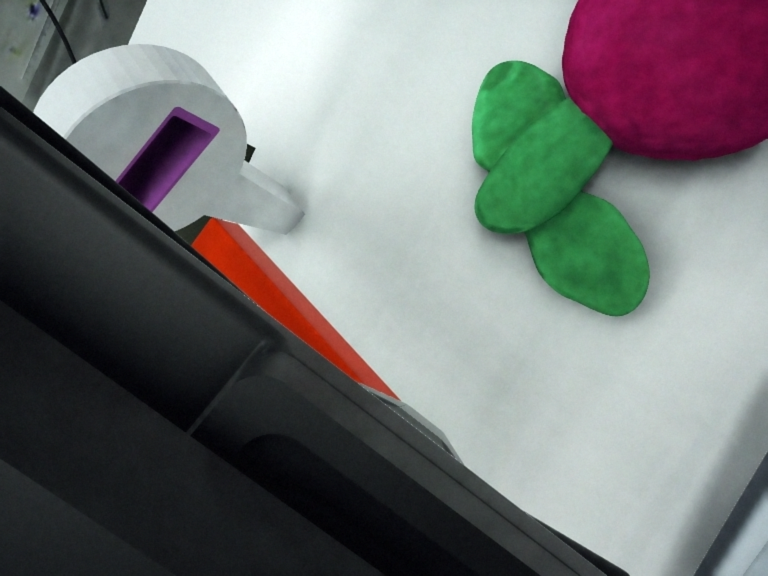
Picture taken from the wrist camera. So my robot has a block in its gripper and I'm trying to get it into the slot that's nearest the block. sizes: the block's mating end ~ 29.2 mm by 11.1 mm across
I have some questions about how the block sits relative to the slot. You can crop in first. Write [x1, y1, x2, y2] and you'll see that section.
[0, 90, 280, 370]
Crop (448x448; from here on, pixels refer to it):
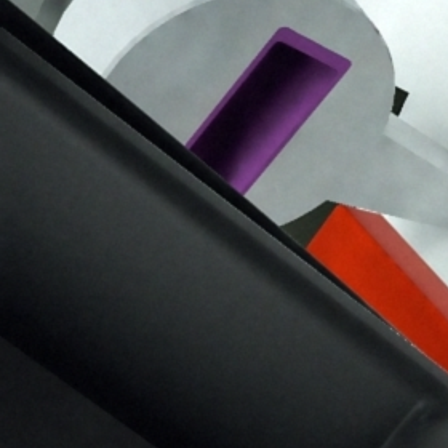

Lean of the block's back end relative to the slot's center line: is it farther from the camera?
yes

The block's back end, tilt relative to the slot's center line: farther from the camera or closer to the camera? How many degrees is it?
farther, 2°

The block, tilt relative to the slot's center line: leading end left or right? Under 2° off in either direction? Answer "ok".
left

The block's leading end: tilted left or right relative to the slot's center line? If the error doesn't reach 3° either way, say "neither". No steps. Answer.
left

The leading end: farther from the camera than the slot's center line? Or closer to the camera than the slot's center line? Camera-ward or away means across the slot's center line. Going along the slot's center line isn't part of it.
farther

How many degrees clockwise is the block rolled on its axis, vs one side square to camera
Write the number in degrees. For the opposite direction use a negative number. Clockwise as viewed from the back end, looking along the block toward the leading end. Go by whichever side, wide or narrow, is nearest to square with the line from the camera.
-27
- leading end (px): x=309, y=275
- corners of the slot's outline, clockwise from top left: x=277, y=38, x=340, y=71, x=229, y=204, x=161, y=183
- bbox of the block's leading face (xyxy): [235, 200, 381, 344]
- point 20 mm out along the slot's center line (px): x=301, y=203
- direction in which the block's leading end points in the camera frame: [-0.66, -0.66, 0.36]
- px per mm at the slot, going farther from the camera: 4.3
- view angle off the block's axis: 56°
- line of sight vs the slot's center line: 45°

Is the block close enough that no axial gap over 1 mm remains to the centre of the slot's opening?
no
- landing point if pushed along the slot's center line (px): x=233, y=154
